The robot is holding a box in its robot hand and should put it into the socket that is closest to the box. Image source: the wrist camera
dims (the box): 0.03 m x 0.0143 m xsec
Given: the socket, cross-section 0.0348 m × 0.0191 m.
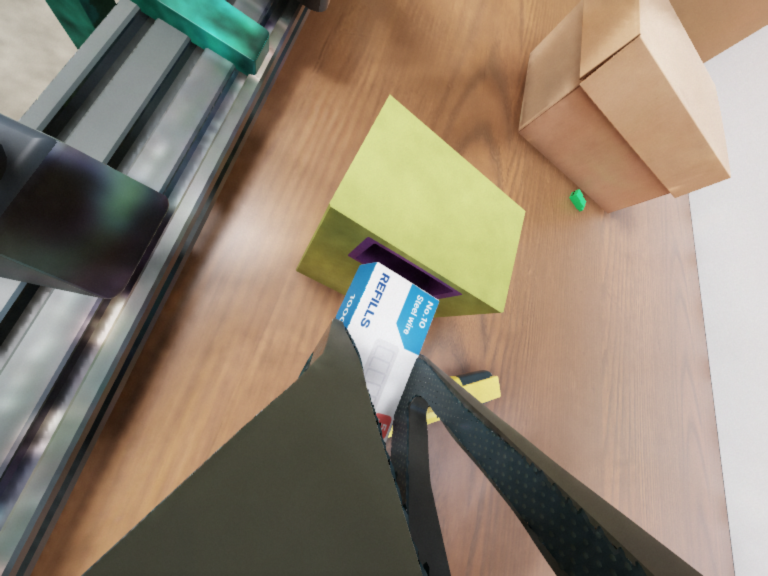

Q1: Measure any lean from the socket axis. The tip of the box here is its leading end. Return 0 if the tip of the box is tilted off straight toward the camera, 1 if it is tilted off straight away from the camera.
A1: 0
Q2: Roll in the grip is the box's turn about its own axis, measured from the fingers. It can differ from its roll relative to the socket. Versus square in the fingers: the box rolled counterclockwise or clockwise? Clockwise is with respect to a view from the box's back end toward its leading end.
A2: clockwise
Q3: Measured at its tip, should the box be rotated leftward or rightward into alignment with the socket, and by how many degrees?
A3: Leftward, 2°
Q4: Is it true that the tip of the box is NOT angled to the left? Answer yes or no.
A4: yes
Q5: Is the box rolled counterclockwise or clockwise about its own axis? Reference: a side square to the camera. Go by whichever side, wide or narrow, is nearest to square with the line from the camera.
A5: clockwise
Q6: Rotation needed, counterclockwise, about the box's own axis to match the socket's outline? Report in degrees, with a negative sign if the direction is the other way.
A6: 8
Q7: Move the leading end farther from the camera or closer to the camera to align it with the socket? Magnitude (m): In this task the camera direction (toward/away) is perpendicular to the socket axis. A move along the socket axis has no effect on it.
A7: 0.0003 m farther
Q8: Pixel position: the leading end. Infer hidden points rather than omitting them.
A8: (400, 282)
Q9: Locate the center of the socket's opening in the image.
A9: (403, 274)
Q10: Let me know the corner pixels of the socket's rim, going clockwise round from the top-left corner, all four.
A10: (355, 258), (374, 242), (454, 291), (424, 297)
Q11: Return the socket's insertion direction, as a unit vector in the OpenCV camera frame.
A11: [0.35, -0.88, 0.32]
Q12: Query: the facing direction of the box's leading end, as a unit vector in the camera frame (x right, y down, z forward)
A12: [0.39, -0.89, 0.22]
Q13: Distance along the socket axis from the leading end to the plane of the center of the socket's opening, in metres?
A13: 0.0037 m
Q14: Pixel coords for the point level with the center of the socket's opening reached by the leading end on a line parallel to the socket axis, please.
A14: (403, 273)
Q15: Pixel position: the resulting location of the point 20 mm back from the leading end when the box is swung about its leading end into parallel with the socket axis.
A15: (381, 332)
